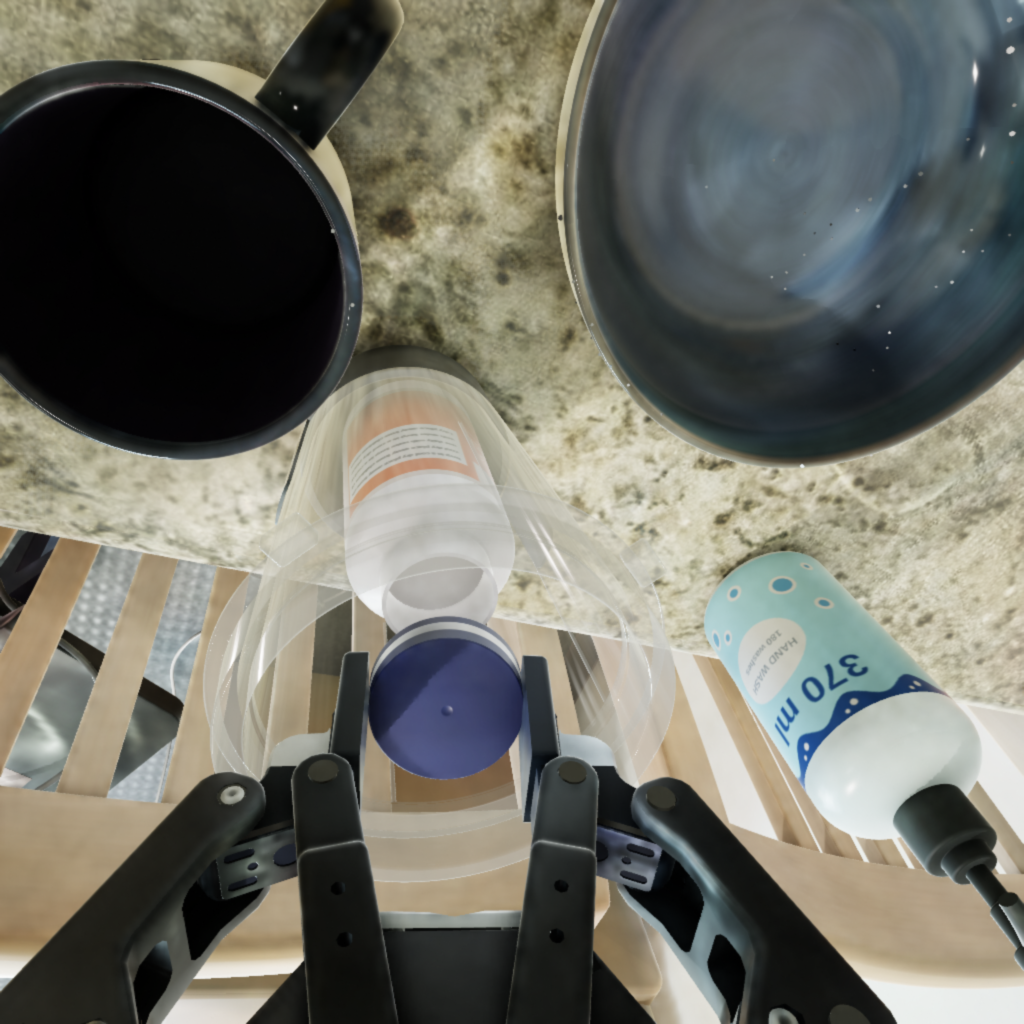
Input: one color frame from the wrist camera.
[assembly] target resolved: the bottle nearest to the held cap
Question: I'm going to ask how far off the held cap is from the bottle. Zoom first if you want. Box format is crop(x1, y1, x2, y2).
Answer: crop(320, 550, 620, 850)
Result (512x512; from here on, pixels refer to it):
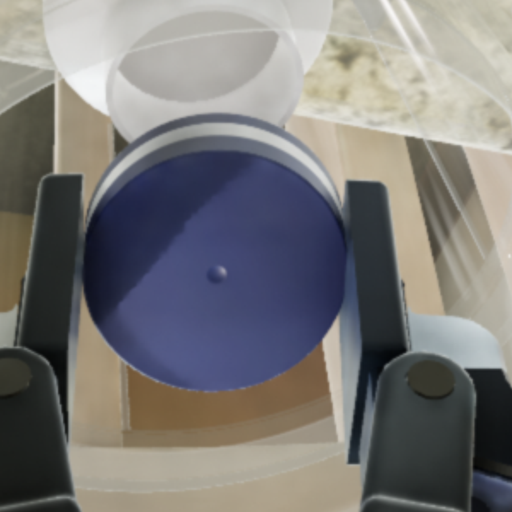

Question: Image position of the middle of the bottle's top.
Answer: [206, 87]

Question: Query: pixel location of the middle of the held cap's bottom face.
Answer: [215, 232]

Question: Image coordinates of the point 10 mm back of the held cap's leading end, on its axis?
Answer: [216, 263]

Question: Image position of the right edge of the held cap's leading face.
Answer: [342, 208]

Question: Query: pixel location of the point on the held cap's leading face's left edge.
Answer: [87, 256]

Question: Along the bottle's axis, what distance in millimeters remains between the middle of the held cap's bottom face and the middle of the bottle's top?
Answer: 15 mm

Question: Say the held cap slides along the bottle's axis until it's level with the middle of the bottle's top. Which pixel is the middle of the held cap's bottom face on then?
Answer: [204, 169]

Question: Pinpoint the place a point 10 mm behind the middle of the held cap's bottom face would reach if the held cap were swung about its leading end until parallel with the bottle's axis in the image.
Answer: [224, 279]

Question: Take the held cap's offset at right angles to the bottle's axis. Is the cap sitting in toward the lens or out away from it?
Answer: out

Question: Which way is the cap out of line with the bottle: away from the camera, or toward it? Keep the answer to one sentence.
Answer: It is out of line away from the camera.

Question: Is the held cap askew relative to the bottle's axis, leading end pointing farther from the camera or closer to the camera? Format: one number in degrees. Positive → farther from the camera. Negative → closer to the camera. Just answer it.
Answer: 18

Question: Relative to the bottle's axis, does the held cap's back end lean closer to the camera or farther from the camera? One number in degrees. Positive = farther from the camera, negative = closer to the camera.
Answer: -18

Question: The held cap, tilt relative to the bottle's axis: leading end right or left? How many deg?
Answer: 4 deg right

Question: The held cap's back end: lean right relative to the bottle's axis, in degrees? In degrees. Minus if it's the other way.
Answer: -4
